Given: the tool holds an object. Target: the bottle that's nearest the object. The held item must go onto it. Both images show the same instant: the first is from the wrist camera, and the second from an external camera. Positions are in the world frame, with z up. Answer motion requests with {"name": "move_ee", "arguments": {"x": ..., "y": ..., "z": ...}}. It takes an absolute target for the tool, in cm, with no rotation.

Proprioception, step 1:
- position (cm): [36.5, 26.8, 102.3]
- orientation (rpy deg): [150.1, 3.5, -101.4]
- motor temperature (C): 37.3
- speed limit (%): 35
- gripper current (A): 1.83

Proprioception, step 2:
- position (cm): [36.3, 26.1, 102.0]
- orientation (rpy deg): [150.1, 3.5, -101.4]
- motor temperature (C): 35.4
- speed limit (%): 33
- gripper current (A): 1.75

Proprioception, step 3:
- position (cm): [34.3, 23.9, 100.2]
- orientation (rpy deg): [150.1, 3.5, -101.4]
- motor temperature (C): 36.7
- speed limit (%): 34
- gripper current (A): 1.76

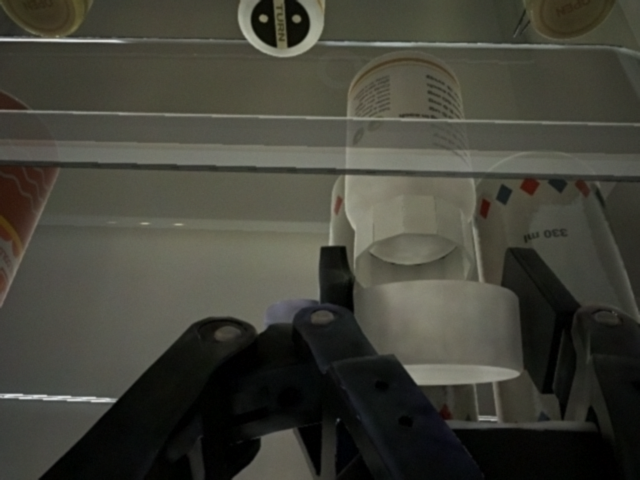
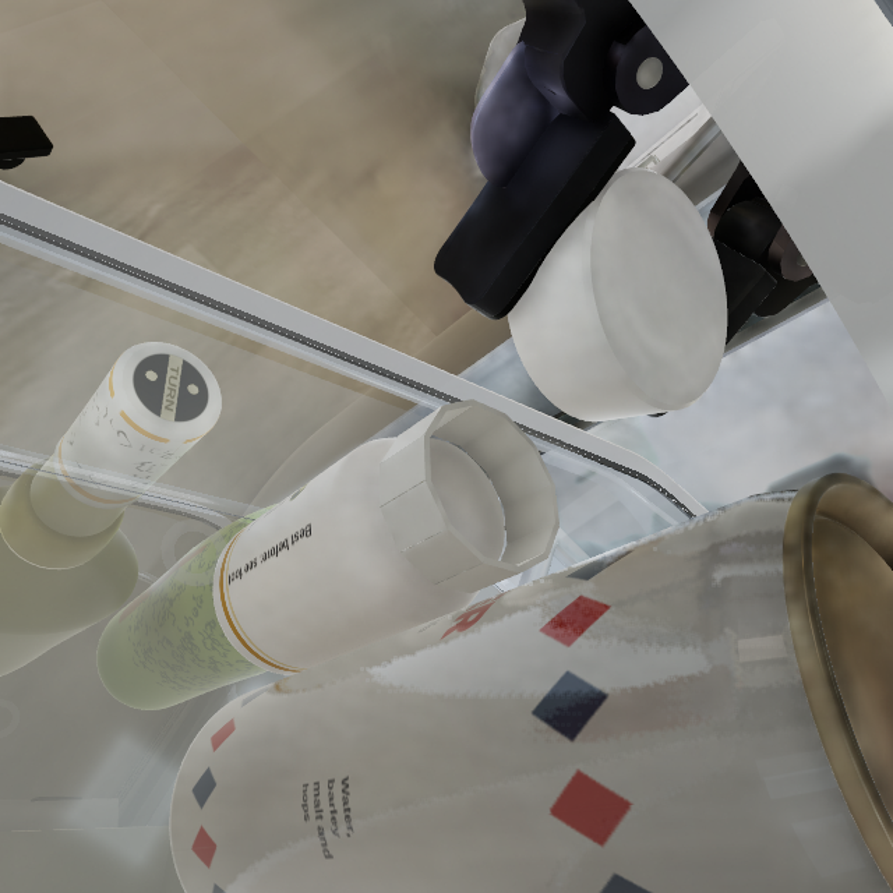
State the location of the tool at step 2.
[36.3, 26.1, 102.0]

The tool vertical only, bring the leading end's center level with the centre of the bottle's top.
{"name": "move_ee", "arguments": {"x": 34.3, "y": 23.9, "z": 97.4}}

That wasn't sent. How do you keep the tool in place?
{"name": "move_ee", "arguments": {"x": 34.3, "y": 23.9, "z": 100.2}}
